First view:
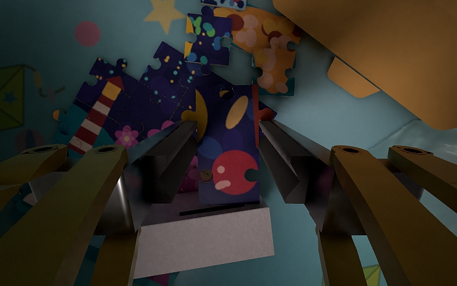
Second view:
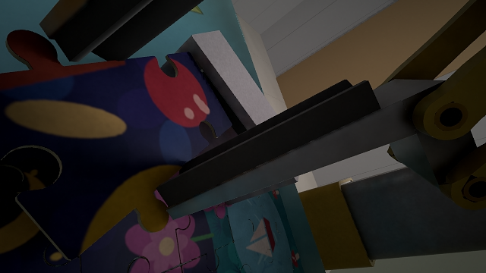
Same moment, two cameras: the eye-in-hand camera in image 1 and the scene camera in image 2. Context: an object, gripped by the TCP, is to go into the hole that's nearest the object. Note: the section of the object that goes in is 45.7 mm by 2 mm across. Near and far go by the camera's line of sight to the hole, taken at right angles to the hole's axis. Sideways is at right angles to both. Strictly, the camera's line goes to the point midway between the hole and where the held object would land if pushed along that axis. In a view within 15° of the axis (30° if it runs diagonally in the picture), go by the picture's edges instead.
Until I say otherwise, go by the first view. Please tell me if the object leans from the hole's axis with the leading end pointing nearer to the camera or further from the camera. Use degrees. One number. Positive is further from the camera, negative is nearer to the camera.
0
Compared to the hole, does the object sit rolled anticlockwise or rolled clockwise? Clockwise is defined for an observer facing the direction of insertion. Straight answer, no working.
clockwise
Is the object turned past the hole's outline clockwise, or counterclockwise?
clockwise
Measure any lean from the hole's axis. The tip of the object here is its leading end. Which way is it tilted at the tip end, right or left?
left
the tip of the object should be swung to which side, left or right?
right
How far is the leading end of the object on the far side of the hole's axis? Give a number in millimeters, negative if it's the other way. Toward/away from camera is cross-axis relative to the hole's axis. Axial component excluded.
-1.8
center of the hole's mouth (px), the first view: [212, 209]
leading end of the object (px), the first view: [229, 204]
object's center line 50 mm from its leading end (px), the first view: [227, 138]
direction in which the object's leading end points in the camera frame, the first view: [0.02, 1.00, 0.04]
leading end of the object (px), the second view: [210, 90]
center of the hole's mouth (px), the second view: [225, 109]
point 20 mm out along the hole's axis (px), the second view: [210, 124]
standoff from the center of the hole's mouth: 2.3 mm
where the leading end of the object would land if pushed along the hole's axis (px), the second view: [212, 89]
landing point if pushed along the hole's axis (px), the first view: [229, 207]
